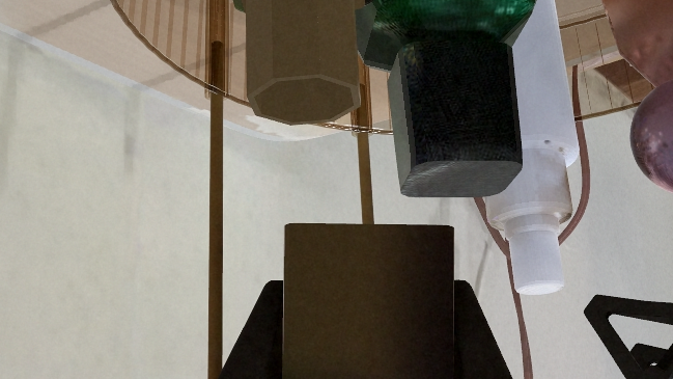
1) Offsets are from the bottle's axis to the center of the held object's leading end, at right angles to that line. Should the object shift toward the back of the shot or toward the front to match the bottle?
Toward the back
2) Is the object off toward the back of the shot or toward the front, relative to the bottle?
Toward the front
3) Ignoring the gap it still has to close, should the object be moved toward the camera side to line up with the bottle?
No
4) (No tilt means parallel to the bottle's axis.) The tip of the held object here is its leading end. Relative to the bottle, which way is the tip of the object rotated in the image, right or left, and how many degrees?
Right, 3.9 degrees
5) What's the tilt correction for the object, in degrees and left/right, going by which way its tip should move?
3.9° left
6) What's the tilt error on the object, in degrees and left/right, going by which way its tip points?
3.9° right
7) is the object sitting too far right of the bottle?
yes
